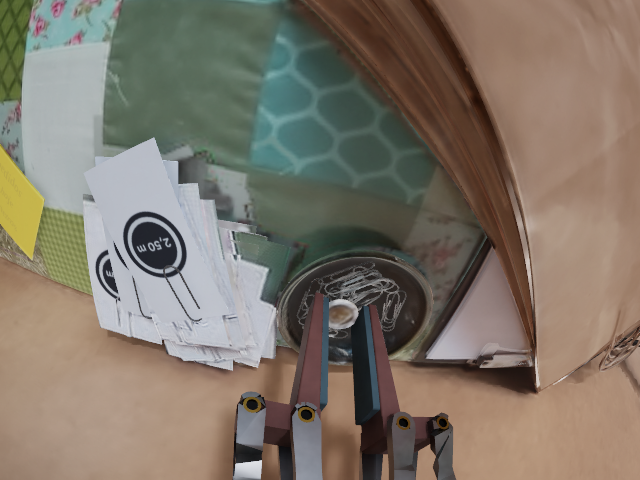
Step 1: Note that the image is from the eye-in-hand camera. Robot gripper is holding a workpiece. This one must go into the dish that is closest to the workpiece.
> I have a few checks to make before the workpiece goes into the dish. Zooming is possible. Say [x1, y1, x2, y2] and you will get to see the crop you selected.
[110, 70, 480, 440]
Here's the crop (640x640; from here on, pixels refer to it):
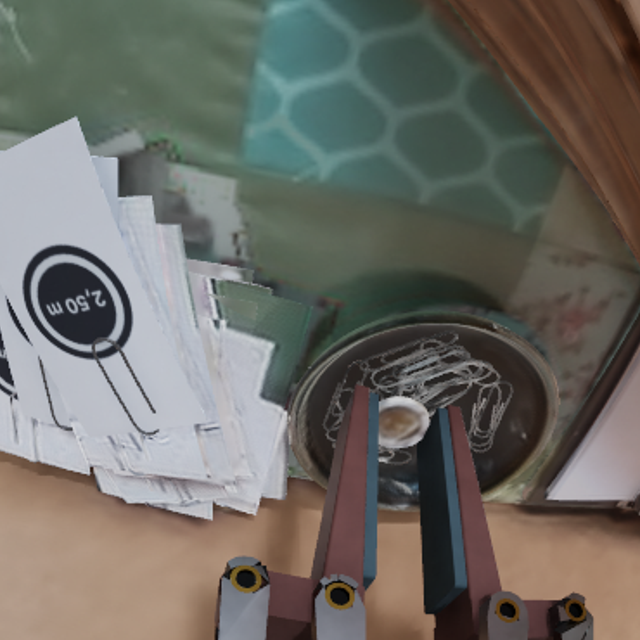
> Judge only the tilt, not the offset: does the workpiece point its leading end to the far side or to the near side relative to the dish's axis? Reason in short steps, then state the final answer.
Leading end at [397, 421]
10 mm back along its center line: [399, 443]
If it were straight, that would be at [399, 444]
The difference has a component of 1.6 px to the near side
At about 2.23 px/mm, that's 1.6 / 2.23 = 0.7 mm
Its tail end leans asin(0.7 / 10) = 4° that way, so its leading end points to the far side
Final answer: Far side
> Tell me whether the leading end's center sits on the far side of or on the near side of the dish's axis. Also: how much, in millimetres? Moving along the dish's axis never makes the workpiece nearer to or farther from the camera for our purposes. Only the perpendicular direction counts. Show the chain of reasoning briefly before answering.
Leading end at [397, 421], dish at [427, 433]
Gap along the axis ≈ 2.5 mm
Pushed straight in, it lands at [397, 415]
Its miss has a component of 21.4 px to the near side
Scale that way ≈ 2.14 px/mm
Offset = 21.4 / 2.14 = 10.0 mm
Final answer: 10.0 mm to the near side
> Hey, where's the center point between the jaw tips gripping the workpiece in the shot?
[398, 425]
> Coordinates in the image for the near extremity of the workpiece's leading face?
[394, 396]
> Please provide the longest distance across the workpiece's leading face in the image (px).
63
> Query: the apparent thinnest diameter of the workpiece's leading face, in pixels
47
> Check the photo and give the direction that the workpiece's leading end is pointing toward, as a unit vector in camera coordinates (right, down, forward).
[0.01, -0.45, 0.89]
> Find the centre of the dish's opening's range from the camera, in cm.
16.8 cm
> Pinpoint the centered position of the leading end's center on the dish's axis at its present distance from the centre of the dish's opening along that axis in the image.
[428, 439]
